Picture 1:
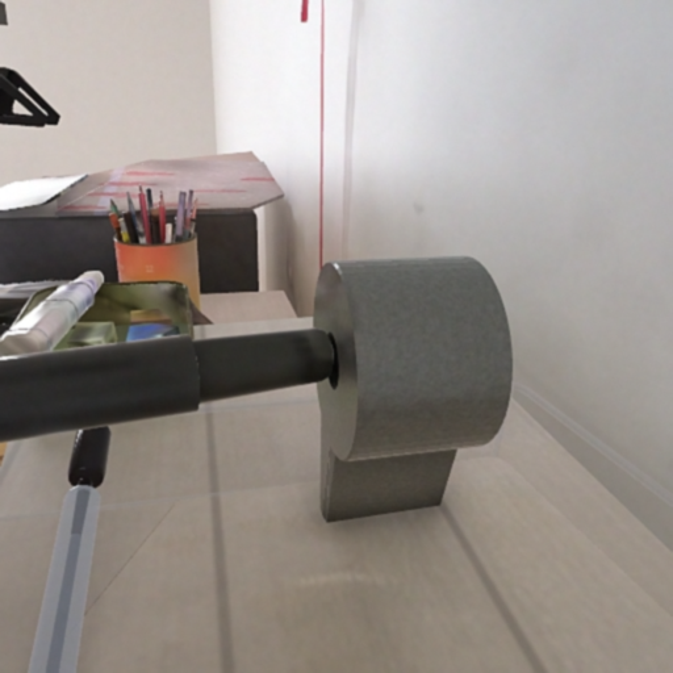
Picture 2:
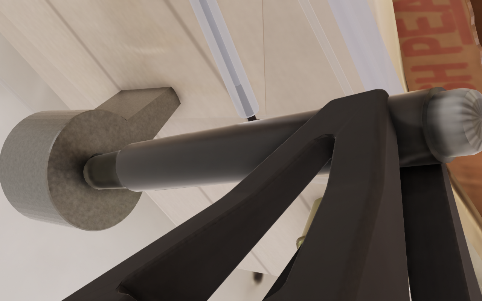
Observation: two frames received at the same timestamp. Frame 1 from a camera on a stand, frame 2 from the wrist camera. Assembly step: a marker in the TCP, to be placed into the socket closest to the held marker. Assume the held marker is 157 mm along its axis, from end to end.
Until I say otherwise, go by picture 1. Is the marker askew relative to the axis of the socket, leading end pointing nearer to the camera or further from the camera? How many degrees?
12 degrees further

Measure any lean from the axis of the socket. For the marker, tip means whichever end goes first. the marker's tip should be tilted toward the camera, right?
yes

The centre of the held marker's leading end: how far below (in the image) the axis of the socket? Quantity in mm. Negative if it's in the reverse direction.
-1.9

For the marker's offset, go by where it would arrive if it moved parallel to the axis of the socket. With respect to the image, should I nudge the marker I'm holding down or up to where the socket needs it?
down

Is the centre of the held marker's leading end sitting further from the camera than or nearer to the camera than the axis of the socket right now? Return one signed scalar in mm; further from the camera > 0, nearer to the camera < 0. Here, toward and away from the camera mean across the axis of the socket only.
-3.0
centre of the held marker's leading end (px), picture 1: (327, 352)
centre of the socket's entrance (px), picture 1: (331, 360)
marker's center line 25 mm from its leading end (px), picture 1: (223, 367)
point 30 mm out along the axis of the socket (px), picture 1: (204, 370)
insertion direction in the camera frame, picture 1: [0.97, -0.06, 0.22]
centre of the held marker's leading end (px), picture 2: (95, 173)
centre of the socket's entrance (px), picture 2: (100, 170)
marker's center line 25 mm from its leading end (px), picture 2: (127, 169)
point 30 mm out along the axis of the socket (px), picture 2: (151, 174)
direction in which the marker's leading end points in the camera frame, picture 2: [-0.64, 0.09, 0.77]
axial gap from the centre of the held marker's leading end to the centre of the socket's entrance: 1.5 mm
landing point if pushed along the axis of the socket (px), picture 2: (93, 173)
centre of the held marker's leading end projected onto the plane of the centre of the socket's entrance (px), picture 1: (333, 352)

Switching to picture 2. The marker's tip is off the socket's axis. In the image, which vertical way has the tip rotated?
Down
